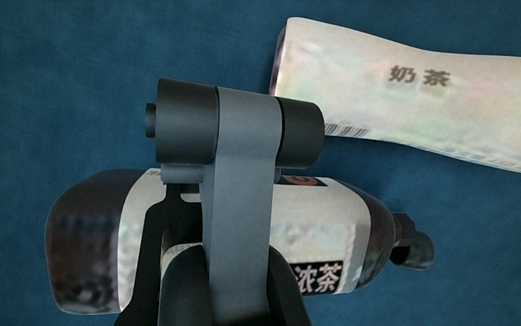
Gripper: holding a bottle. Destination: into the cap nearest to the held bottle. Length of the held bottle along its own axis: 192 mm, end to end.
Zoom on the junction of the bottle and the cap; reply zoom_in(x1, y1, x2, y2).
zoom_in(310, 150, 480, 320)
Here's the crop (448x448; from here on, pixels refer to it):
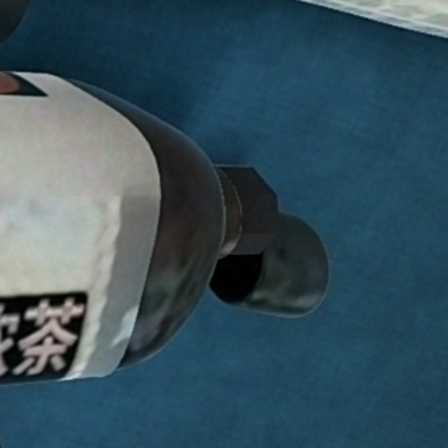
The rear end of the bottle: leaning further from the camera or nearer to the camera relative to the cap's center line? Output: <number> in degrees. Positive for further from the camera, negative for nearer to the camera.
-11.9
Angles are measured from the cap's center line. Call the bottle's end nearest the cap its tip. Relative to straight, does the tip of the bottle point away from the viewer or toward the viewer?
away
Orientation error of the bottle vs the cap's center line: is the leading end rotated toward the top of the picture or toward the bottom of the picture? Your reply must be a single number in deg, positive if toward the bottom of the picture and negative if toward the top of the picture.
-10.6
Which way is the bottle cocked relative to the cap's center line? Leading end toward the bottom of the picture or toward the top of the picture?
up
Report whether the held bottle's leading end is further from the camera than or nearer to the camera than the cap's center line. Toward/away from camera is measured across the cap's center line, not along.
nearer
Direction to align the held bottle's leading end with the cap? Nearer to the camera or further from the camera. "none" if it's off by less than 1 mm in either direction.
further
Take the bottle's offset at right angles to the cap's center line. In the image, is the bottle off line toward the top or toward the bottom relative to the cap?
Toward the top
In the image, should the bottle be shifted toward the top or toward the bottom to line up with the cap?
Toward the bottom
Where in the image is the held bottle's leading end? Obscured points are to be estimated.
[241, 207]
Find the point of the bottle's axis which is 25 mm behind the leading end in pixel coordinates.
[160, 208]
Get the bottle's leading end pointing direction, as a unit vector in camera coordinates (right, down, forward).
[0.97, 0.06, 0.24]
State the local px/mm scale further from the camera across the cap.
2.5
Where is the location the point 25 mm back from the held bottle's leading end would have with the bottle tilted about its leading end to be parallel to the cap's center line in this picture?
[148, 187]
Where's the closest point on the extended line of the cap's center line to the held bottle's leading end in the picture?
[214, 248]
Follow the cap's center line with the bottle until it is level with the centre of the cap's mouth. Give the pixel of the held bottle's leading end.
[258, 211]
